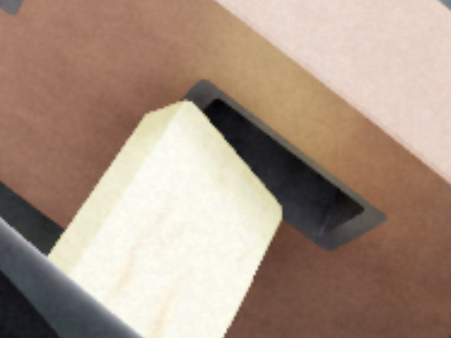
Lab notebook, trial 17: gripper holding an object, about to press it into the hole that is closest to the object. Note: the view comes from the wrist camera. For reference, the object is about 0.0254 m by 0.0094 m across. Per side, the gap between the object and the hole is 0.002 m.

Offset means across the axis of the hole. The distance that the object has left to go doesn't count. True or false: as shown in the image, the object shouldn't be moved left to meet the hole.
True

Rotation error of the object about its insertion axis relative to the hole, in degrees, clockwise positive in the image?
+19

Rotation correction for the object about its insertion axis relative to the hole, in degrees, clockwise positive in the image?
-19
